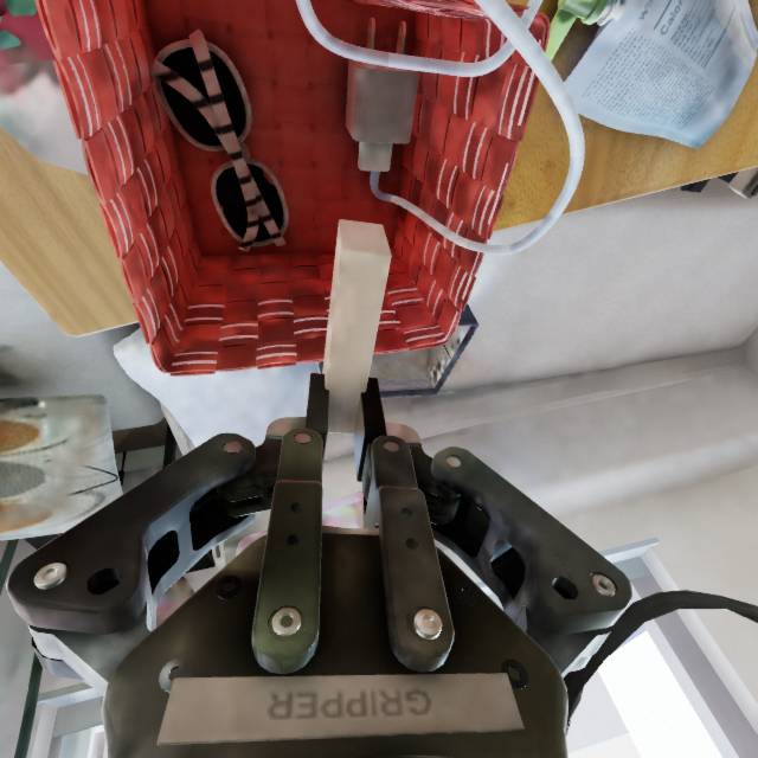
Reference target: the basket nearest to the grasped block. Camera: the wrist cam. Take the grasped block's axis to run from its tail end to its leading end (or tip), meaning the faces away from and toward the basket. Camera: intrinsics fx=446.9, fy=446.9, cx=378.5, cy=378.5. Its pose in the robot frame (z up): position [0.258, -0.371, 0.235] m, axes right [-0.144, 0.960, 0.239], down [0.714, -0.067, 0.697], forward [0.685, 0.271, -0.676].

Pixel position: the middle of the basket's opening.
(318, 217)
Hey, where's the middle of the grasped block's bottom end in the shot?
(347, 318)
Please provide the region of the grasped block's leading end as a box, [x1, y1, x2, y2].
[320, 218, 383, 394]
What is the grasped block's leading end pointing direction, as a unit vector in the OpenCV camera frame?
[-0.10, -0.63, 0.77]
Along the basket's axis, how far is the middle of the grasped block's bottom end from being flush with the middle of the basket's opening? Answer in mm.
19 mm
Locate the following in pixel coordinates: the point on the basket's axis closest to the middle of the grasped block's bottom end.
(327, 243)
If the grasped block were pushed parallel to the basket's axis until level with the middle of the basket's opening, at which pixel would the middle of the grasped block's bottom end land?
(339, 291)
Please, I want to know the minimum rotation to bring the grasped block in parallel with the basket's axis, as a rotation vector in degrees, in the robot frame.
[-9, 5, 0]
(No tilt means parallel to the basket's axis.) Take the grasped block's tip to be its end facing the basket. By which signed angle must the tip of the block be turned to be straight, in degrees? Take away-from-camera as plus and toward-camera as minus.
-8°
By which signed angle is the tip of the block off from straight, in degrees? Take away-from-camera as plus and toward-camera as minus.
+8°
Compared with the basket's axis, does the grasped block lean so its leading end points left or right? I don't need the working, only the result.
Right
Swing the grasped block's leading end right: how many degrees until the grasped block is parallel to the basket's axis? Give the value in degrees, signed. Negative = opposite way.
-6
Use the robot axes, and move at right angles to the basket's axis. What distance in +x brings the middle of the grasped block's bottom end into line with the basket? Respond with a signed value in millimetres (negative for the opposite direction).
-31
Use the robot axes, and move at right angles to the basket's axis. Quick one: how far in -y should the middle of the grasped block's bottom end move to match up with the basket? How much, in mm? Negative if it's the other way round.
10
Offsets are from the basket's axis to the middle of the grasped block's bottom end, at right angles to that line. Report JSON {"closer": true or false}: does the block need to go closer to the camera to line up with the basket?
{"closer": true}
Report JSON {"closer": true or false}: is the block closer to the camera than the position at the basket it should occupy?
{"closer": false}
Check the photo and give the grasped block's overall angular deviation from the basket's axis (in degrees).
10
